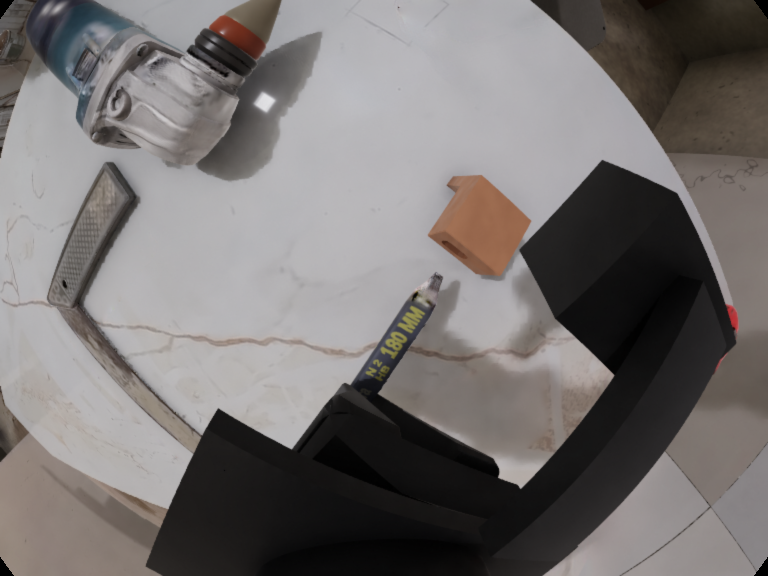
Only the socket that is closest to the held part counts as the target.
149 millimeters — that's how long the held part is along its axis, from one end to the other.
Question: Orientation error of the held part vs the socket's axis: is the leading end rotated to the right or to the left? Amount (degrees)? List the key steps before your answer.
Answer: Leading end at (439, 274)
50 mm back along its center line: (380, 363)
If it were straight, that would be at (379, 363)
The difference has a component of 1.0 px to the right
At about 2.15 px/mm, that's 1.0 / 2.15 = 0.5 mm
Its tail end leans asin(0.5 / 50) = 1° that way, so its leading end points to the left
So: 1 degree left
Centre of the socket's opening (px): (454, 249)
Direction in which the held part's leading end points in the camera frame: [0.55, -0.84, 0.02]
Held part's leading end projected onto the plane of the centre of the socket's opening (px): (455, 250)
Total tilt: 2 degrees
